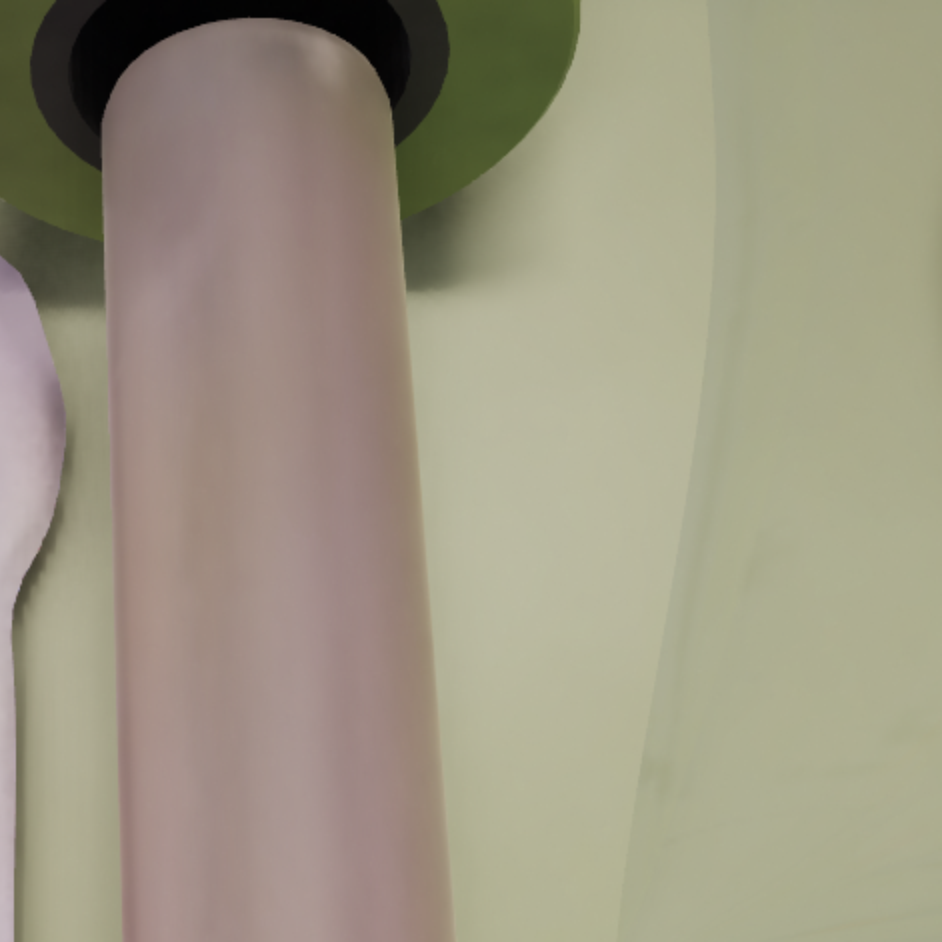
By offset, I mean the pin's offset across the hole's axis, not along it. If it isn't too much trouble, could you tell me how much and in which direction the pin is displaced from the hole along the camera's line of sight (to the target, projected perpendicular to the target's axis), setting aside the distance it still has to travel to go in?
3.1 mm away from the camera
